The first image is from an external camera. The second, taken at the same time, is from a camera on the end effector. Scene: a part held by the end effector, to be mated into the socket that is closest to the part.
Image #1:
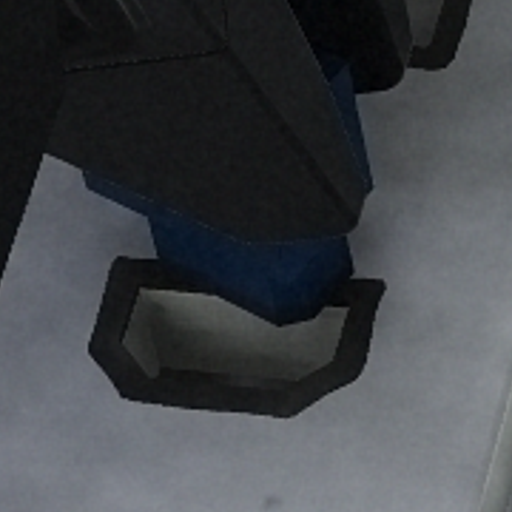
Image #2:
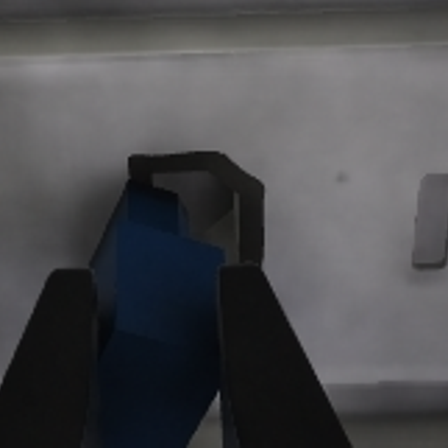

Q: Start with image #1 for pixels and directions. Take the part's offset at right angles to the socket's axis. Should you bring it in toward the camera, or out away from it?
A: In toward the camera
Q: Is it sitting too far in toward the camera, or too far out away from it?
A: Too far out away from it
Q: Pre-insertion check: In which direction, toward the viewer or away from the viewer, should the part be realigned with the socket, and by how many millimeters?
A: Toward the viewer, 6.5 mm
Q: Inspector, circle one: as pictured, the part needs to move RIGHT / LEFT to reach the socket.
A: Left
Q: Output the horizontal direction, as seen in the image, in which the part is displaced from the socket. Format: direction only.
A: right
